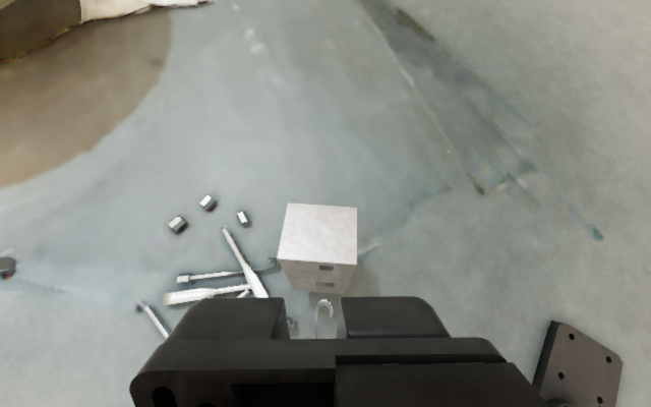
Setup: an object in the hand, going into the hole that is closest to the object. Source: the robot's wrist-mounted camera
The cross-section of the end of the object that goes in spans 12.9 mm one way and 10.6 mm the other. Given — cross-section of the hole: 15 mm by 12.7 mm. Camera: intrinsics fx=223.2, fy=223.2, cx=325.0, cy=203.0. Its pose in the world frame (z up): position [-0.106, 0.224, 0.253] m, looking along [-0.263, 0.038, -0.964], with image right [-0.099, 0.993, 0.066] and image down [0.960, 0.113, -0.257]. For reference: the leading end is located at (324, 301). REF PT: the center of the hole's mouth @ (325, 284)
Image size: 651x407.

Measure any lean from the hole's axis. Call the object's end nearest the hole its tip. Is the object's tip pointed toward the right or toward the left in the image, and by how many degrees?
Toward the left, 4.7°
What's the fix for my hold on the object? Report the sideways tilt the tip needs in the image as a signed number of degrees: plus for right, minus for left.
4.7°
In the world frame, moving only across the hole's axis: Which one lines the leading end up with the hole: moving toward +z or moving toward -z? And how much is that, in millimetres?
Can't tell exactly from this view: somewhere between 8.0 mm -z and 6.0 mm +z. I'd look again from closer, or from another side.
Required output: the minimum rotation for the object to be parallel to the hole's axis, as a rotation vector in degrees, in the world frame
[1, 10, -4]
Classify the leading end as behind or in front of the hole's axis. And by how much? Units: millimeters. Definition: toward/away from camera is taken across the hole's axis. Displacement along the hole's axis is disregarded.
Hard to tell from this view: probably between 11.0 mm in front and 3.0 mm behind. I'd look again from closer, or from another side.
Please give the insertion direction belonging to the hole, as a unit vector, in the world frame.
[-0.95, 0.00, -0.30]
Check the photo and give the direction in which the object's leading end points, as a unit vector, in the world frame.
[-0.88, -0.07, -0.47]
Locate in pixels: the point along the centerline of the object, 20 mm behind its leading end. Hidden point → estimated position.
(324, 332)
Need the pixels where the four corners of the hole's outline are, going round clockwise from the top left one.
(315, 281), (335, 283), (334, 287), (315, 285)
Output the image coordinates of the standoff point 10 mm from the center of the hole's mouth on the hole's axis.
(324, 298)
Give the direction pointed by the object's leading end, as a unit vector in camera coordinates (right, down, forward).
[-0.01, -0.73, 0.68]
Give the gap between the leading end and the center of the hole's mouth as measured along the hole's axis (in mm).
12.7 mm
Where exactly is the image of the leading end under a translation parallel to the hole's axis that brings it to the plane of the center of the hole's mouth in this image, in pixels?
(325, 282)
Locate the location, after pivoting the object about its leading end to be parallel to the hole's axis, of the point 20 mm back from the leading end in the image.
(321, 332)
